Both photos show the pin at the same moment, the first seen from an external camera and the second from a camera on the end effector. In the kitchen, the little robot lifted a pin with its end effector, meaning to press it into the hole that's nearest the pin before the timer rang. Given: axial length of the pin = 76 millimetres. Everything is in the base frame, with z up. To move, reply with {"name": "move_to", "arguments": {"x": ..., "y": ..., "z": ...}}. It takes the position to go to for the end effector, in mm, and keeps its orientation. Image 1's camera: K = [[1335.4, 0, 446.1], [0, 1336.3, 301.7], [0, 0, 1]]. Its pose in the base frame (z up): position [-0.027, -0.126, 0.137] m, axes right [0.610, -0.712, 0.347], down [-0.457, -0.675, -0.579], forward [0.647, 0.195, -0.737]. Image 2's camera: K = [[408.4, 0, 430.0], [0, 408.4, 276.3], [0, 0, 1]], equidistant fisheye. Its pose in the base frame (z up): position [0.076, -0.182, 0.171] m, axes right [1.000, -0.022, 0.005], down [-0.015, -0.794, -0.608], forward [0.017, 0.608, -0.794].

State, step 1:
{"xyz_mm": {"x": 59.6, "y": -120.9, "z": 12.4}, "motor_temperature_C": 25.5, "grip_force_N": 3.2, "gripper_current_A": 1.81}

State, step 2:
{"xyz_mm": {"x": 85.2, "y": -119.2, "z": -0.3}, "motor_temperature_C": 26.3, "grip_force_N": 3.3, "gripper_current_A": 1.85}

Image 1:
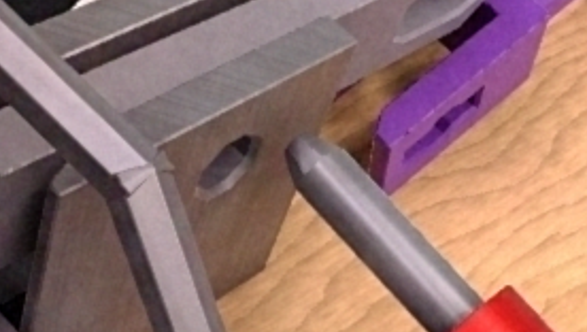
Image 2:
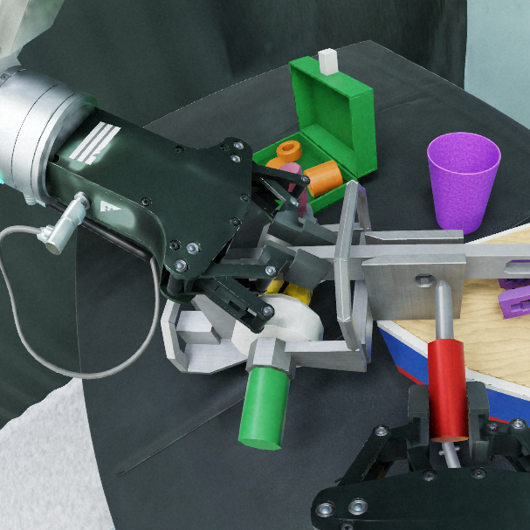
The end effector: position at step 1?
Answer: {"x": 59.6, "y": -120.9, "z": 12.4}
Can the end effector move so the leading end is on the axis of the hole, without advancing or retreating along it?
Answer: {"name": "move_to", "arguments": {"x": 76.7, "y": -119.2, "z": -3.0}}
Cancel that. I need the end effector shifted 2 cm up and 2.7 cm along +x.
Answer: {"name": "move_to", "arguments": {"x": 112.2, "y": -119.2, "z": 19.7}}
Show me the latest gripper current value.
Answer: 1.85 A
